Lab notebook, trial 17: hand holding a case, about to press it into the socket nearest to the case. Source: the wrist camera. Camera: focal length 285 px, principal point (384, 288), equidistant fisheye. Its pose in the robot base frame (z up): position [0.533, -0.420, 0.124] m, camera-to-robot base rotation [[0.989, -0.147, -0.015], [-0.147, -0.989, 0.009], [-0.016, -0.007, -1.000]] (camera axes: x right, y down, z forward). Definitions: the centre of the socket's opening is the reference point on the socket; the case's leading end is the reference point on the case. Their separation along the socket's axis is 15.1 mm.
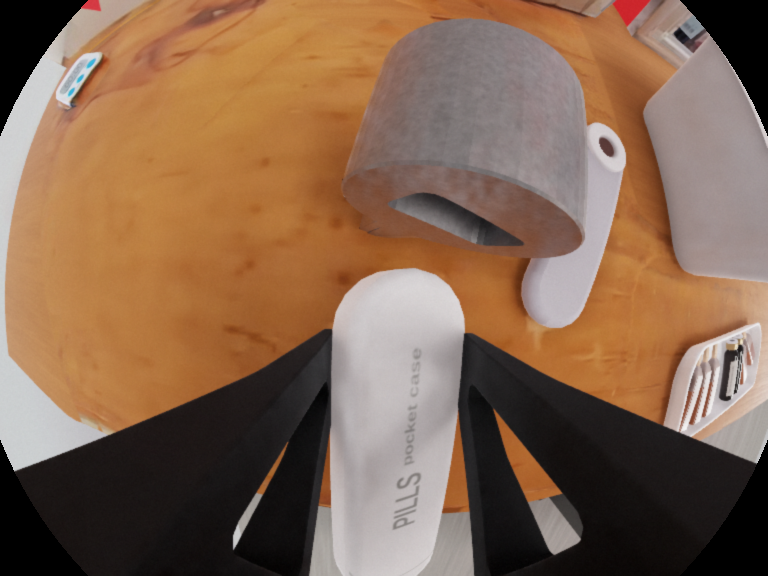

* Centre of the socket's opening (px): (460, 224)
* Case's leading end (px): (404, 269)
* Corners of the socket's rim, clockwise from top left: (381, 204), (428, 189), (530, 246), (479, 245)
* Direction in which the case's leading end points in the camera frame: [0.05, -1.00, 0.05]
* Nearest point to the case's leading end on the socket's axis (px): (448, 279)
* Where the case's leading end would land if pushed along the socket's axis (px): (417, 216)
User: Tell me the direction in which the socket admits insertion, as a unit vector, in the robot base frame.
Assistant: [0.38, 0.92, 0.00]
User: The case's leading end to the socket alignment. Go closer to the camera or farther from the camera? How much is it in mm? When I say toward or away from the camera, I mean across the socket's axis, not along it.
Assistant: Closer, 2 mm
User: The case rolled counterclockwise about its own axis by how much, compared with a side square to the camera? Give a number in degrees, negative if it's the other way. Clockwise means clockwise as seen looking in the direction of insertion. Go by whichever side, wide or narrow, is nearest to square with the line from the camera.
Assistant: -32.7
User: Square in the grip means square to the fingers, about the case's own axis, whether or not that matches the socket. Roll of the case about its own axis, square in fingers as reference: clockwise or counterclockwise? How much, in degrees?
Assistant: Clockwise, 28.7°
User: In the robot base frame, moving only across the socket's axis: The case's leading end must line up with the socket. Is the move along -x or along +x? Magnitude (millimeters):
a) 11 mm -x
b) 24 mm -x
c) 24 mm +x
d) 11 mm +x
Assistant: d
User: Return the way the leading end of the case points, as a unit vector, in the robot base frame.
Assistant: [0.20, 0.98, -0.05]
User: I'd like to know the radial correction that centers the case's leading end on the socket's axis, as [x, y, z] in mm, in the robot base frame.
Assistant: [10.7, -4.4, 3.6]
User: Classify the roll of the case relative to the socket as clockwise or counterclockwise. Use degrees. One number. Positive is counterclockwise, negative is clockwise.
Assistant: -0.3
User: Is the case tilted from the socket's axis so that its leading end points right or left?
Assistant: Left
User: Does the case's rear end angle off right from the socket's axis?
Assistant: Yes
